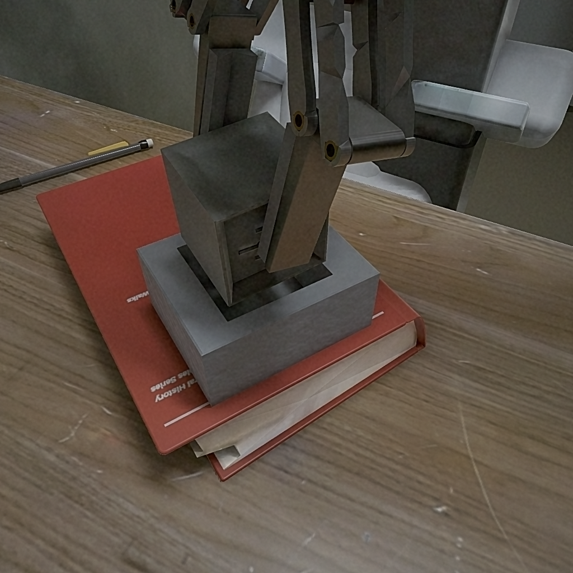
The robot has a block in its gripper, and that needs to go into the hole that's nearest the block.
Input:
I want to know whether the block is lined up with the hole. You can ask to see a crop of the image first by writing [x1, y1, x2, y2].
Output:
[130, 110, 410, 390]
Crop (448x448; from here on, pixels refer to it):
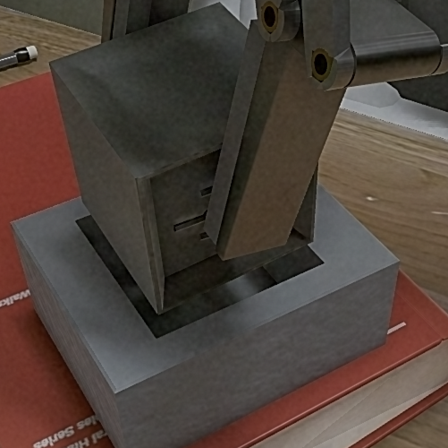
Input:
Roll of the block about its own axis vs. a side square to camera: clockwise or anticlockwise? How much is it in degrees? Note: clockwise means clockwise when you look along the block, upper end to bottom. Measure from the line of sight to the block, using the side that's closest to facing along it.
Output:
anticlockwise, 25°
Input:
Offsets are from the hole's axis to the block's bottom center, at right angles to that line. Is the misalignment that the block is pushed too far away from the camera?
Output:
Yes
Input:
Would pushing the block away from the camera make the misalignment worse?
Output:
Yes
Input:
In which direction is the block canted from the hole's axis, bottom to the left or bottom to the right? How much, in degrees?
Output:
right, 1°
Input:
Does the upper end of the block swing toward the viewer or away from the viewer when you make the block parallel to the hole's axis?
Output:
away
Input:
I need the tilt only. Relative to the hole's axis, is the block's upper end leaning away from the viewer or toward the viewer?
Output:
toward
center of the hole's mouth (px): (196, 241)
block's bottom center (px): (195, 221)
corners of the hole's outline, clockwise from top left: (74, 220), (229, 162), (324, 263), (156, 338)
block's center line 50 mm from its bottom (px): (182, 93)
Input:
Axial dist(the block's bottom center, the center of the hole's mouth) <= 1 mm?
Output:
no
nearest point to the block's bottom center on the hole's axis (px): (195, 223)
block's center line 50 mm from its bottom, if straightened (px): (185, 84)
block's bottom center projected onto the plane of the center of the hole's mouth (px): (196, 238)
